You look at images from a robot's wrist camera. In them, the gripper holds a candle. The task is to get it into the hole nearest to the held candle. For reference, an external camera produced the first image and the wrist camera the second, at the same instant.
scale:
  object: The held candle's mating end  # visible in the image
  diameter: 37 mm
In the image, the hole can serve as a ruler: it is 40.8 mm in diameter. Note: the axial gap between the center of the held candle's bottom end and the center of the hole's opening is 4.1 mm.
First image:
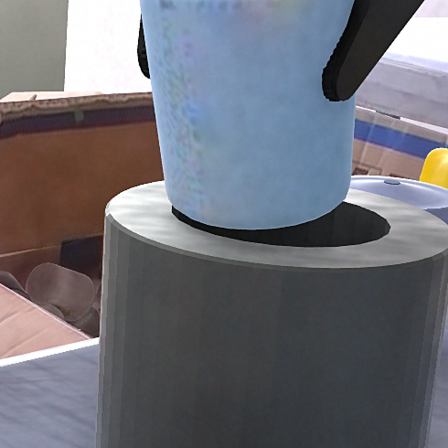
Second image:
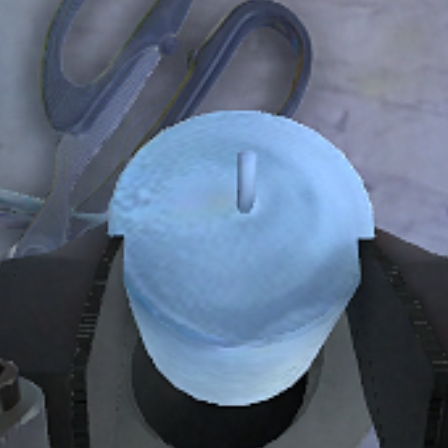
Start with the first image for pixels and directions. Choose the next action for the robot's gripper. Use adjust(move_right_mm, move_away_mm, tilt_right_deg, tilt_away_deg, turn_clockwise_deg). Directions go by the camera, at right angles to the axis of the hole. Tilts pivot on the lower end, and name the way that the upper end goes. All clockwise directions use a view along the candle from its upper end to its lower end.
adjust(4.5, 2.8, 6, 9, 0)
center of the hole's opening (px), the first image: x=280, y=215
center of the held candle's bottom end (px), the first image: x=258, y=196
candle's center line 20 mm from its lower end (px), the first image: x=254, y=90
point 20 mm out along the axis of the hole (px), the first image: x=290, y=109
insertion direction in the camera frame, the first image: [-0.07, 0.95, 0.29]
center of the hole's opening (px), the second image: x=216, y=348
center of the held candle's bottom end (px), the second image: x=231, y=321
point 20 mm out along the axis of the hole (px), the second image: x=214, y=330
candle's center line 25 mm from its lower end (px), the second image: x=237, y=264
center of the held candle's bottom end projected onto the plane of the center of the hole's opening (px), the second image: x=231, y=325
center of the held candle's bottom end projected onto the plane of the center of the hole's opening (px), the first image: x=256, y=217
